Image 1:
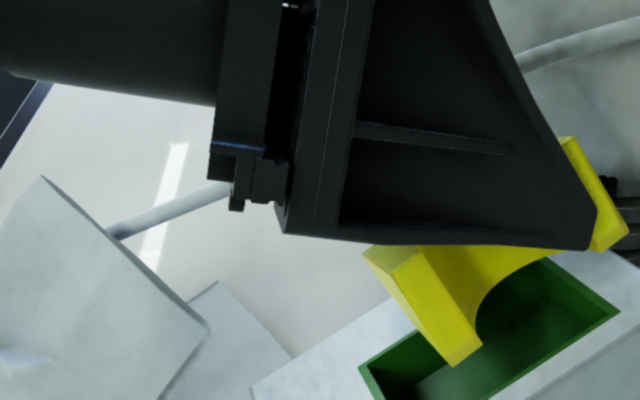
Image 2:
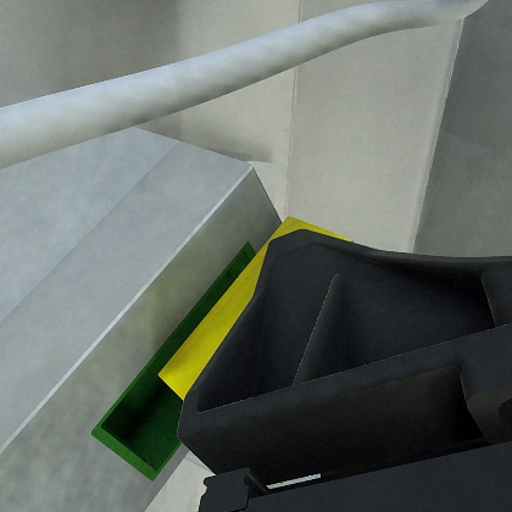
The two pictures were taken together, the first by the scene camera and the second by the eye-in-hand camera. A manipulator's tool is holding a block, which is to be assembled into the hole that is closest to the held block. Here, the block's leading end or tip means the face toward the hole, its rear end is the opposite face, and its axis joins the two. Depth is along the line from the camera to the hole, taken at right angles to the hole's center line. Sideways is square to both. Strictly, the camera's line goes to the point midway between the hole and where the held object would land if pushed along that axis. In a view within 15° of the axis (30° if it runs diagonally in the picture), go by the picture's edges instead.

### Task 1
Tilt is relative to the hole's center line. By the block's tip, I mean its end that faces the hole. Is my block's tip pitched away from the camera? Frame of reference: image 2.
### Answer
Yes.
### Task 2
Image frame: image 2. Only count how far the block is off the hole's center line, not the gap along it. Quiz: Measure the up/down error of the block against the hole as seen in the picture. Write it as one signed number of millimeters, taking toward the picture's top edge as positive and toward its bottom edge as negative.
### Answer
+18.1 mm
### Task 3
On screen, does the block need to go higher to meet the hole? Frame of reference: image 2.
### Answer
No
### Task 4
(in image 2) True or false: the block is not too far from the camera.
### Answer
False
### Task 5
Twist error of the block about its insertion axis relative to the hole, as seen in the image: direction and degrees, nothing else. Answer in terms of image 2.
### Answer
counterclockwise 2°
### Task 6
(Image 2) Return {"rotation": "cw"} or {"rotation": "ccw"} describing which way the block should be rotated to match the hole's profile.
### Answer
{"rotation": "cw"}
